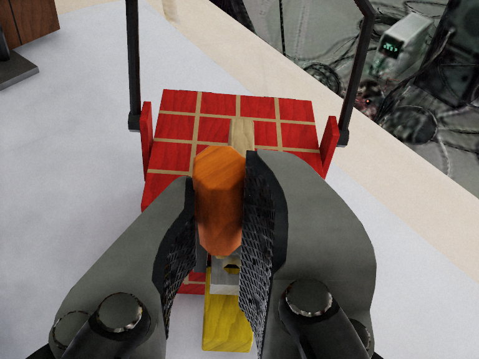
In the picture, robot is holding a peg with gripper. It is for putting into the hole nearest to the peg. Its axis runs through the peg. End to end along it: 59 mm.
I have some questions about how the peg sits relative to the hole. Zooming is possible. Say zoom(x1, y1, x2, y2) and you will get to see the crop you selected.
zoom(140, 170, 280, 310)
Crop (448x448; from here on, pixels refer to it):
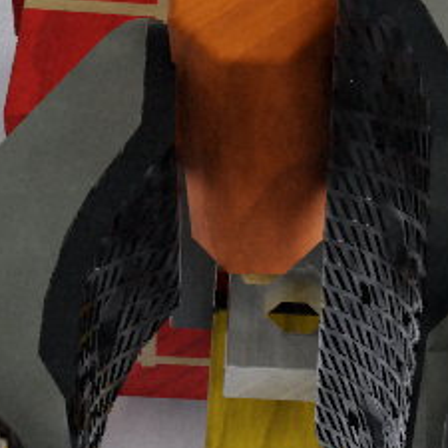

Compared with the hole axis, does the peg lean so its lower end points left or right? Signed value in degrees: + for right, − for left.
2

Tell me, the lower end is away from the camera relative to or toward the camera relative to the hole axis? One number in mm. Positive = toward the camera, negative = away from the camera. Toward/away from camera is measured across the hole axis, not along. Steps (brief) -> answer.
Lower end at (259, 271), hole at (298, 300)
Gap along the axis ≈ 9.0 mm
Pushed straight in, it lands at (254, 315)
Its miss has a component of 19.9 px toward the camera
Scale that way ≈ 7.52 px/mm
Offset = 19.9 / 7.52 = 2.6 mm
Answer: 2.6

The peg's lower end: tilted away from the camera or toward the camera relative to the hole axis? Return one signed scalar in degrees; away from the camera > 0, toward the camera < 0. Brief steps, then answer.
If it were straight, the peg would be seen about 34° from end-on
It's seen about 21° from end-on
Its upper end leans 34 - 21 = 13° toward the camera, so its lower end points away from the camera
Answer: 13

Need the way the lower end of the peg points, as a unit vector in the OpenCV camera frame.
[-0.03, 0.51, 0.86]

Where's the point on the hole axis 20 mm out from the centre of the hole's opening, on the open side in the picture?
(313, 197)

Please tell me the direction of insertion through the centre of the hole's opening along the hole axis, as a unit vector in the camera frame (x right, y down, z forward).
[-0.09, 0.68, 0.73]

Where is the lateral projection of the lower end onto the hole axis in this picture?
(304, 256)

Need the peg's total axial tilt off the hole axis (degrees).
13
